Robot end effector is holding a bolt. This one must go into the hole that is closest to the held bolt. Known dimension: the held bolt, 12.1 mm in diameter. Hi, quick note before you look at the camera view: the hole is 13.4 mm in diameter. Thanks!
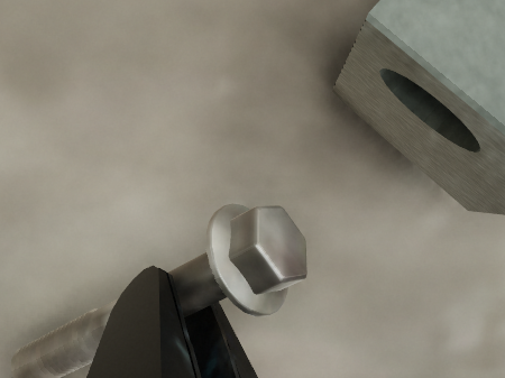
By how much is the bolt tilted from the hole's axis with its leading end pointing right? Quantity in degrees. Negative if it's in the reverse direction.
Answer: 19
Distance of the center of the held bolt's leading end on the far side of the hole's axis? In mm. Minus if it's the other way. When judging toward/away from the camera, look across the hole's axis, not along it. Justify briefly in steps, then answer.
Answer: Leading end at (283,241), hole at (428,110)
Gap along the axis ≈ 20.9 mm
Pushed straight in, it lands at (417,91)
Its miss has a component of 7.8 px toward the camera
Scale that way ≈ 2.02 px/mm
Offset = 7.8 / 2.02 = 3.9 mm
Answer: -3.9
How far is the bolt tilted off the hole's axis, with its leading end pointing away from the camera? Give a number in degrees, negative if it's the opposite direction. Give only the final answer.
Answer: -32
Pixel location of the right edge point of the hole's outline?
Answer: (478,152)
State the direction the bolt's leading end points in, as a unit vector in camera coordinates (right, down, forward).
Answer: [0.70, -0.50, -0.52]
